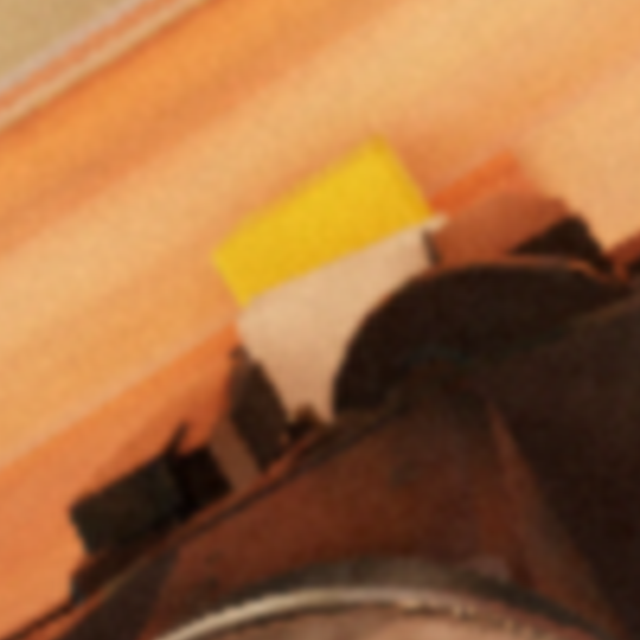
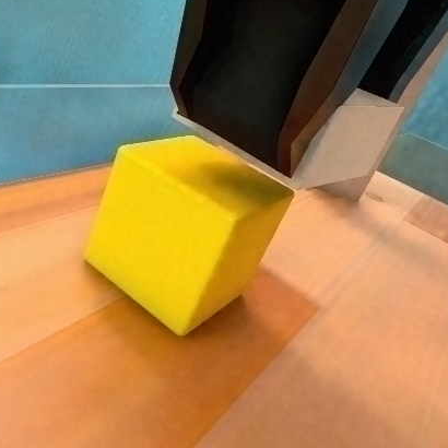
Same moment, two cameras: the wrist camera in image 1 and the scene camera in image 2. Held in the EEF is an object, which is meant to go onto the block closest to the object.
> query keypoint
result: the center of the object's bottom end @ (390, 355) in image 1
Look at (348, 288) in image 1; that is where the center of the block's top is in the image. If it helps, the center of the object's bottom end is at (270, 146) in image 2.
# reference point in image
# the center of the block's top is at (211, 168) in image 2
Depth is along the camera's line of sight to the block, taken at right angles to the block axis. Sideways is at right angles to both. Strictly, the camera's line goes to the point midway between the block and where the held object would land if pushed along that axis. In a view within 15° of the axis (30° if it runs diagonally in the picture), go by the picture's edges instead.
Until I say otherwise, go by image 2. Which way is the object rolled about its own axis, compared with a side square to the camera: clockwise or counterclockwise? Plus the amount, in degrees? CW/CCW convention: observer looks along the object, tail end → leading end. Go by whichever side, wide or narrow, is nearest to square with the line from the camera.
Clockwise, 26 deg
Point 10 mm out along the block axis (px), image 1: (346, 303)
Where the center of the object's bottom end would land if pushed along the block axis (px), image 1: (390, 338)
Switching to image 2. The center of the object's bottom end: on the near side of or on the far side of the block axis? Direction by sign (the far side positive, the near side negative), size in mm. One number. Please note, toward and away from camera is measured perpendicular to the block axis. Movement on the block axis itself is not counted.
-2
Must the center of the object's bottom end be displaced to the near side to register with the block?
No
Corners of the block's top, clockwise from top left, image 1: (206, 254), (380, 143), (493, 322), (316, 434)
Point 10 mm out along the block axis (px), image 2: (229, 125)
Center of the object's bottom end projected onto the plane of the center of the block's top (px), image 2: (250, 188)
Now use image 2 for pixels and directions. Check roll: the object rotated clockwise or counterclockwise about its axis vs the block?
Clockwise
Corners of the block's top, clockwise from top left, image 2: (116, 143), (192, 132), (299, 191), (238, 220)
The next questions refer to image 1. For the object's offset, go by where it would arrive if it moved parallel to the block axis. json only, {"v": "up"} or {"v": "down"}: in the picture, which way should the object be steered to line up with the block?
{"v": "up"}
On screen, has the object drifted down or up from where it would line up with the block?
Down
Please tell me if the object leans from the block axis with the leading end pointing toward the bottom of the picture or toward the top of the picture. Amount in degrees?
0 deg
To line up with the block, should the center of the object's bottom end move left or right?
Left
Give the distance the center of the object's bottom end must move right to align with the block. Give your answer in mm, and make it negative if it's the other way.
-6
